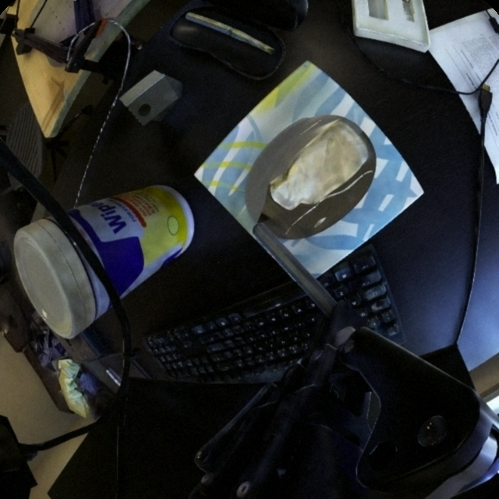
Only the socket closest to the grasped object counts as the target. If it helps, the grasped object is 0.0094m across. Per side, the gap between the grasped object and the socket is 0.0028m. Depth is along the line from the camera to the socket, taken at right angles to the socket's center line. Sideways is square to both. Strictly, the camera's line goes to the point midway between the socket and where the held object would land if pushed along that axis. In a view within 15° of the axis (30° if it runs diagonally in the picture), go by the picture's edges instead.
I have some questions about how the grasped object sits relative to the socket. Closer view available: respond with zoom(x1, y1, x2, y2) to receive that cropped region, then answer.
zoom(110, 60, 340, 290)
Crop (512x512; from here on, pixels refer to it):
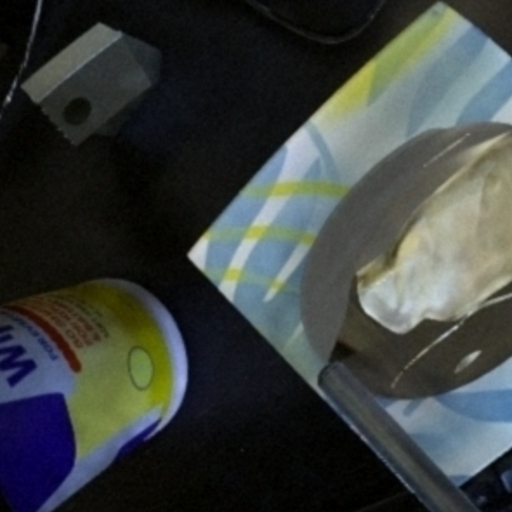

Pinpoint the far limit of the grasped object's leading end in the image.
(329, 373)

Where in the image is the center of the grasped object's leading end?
(325, 369)

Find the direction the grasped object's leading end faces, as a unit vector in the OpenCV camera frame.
[-0.62, -0.71, 0.32]

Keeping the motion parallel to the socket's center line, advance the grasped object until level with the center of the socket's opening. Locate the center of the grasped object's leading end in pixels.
(69, 111)

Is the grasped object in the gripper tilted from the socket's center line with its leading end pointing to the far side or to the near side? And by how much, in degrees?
Far side, 2°

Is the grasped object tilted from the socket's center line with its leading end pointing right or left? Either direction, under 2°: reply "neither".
neither

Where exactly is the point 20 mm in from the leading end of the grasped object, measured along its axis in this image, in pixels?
(373, 421)

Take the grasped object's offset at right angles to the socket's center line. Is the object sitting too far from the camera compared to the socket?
No

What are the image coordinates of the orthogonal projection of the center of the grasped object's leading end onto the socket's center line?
(334, 366)

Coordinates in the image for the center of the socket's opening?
(77, 111)

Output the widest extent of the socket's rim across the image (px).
32 px

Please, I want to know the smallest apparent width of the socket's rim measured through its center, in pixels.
25 px
